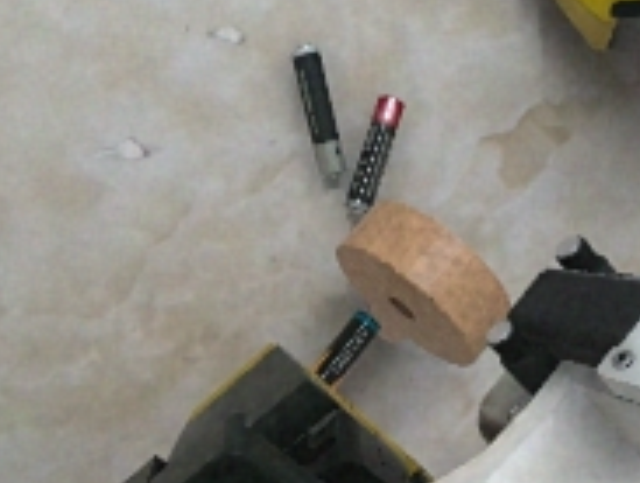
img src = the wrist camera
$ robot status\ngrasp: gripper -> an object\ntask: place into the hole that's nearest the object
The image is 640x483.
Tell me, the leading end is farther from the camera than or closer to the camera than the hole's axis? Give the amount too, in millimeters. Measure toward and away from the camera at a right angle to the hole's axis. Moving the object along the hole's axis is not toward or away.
Unclear from this view: somewhere between 7.0 mm closer and 11.0 mm farther. I'd look again from closer, or from another side.

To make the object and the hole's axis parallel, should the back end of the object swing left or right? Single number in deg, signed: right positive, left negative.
-3.5

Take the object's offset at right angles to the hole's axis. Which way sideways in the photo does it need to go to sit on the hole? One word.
right

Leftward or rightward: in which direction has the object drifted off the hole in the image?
Leftward
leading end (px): [370, 317]
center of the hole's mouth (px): [402, 308]
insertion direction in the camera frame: [0.65, -0.75, 0.12]
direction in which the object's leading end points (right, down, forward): [0.61, -0.79, 0.13]
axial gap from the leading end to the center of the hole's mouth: 7.1 mm
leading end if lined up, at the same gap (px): [387, 325]
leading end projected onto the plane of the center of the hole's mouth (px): [384, 301]
